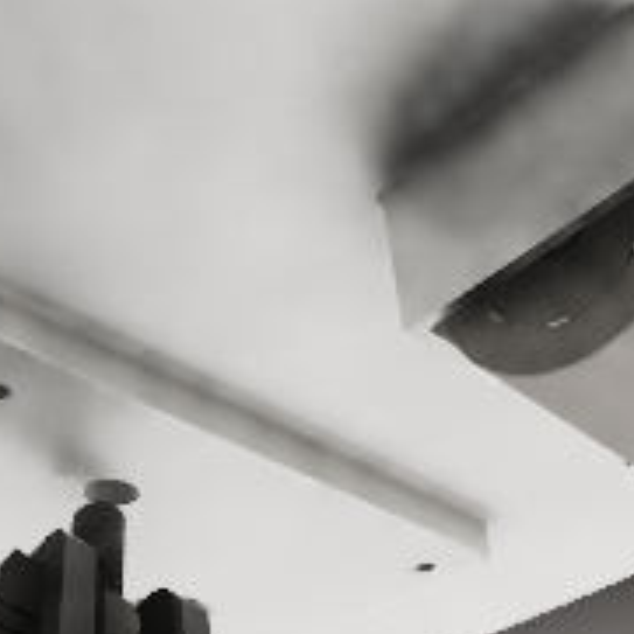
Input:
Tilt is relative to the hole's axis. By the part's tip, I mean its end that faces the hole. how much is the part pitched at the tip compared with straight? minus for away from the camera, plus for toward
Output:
-20°
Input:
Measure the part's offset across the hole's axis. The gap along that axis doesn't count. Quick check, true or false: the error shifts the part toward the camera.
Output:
True
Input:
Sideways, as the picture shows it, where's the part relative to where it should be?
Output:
Too far left
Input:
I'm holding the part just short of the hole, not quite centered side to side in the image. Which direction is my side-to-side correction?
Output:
Rightward.
